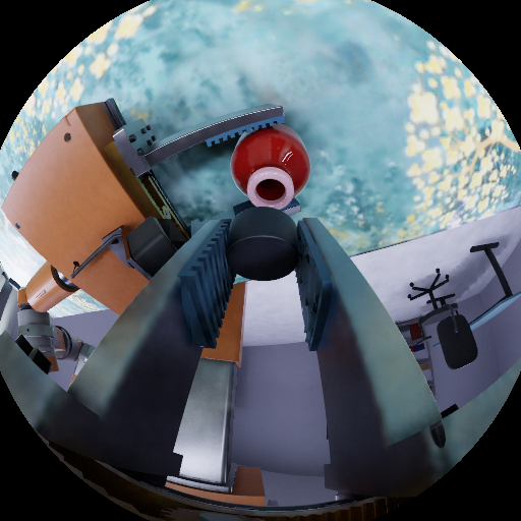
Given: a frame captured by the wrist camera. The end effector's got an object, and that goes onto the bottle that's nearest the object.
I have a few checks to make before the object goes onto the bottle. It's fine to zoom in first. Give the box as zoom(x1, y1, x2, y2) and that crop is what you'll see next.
zoom(170, 130, 330, 290)
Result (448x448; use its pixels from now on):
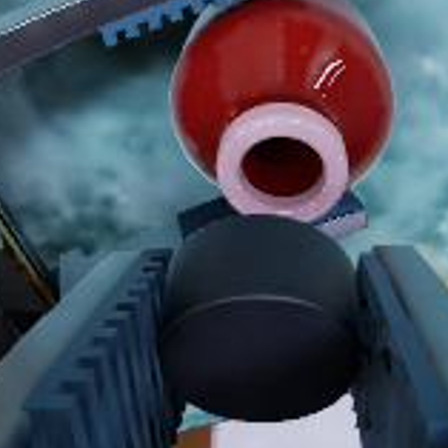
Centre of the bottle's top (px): (281, 176)
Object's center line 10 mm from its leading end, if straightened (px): (258, 346)
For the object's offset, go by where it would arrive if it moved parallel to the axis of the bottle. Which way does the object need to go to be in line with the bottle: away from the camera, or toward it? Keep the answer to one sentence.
It needs to go toward the camera.
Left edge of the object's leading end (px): (167, 287)
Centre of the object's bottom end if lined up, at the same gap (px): (280, 274)
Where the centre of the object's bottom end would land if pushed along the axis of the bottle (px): (266, 190)
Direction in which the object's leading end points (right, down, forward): [0.04, -0.78, 0.62]
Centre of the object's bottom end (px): (261, 289)
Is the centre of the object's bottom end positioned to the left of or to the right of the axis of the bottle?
Left
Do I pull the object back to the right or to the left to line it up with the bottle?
right
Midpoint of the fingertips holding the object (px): (263, 327)
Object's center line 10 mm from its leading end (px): (258, 345)
